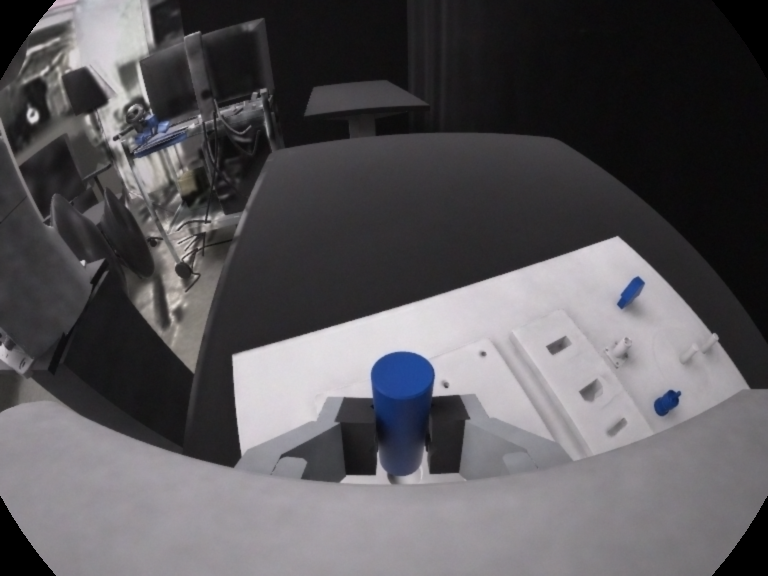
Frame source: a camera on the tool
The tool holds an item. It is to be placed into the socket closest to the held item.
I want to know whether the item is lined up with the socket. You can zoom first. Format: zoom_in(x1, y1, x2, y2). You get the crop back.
zoom_in(320, 340, 510, 530)
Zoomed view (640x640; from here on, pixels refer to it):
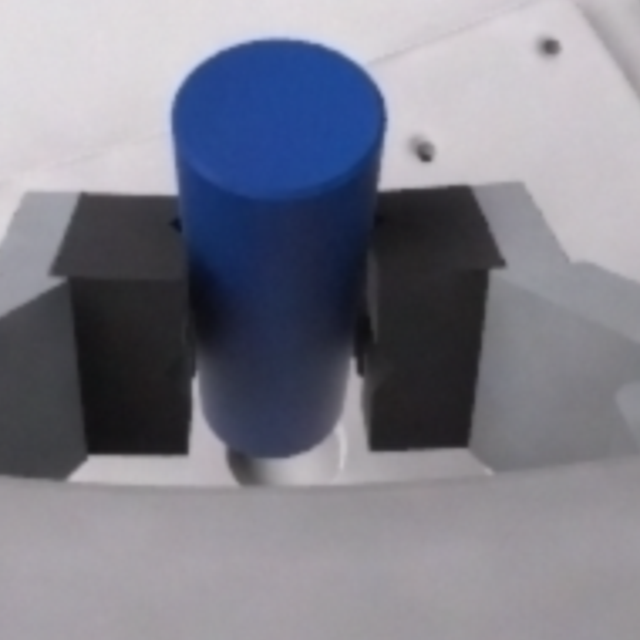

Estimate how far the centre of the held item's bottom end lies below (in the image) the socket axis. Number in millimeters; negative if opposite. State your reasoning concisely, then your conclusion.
Bottom at [272, 396], socket at [285, 446]
Gap along the axis ≈ 35.5 mm
Pushed straight in, it lands at [268, 445]
Its miss has a component of 1.2 px toward the top of the picture
Scale that way ≈ 6.67 px/mm
Offset = 1.2 / 6.67 = 0.2 mm
Answer: -0.2

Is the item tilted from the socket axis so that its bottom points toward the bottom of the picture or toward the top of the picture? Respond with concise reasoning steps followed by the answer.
Bottom at [272, 396]
30 mm back along its center line: [276, 252]
If it were straight, that would be at [277, 324]
The difference has a component of 74.7 px toward the top of the picture
At about 11.04 px/mm, that's 74.7 / 11.04 = 6.8 mm
Its upper end leans asin(6.8 / 30) = 13° that way, so its bottom points toward the bottom of the picture
Answer: down

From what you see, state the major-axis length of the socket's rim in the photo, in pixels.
119

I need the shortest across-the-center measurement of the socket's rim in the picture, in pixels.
110

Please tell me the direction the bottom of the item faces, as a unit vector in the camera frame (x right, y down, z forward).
[0.03, 0.84, 0.54]

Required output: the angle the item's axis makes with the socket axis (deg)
13
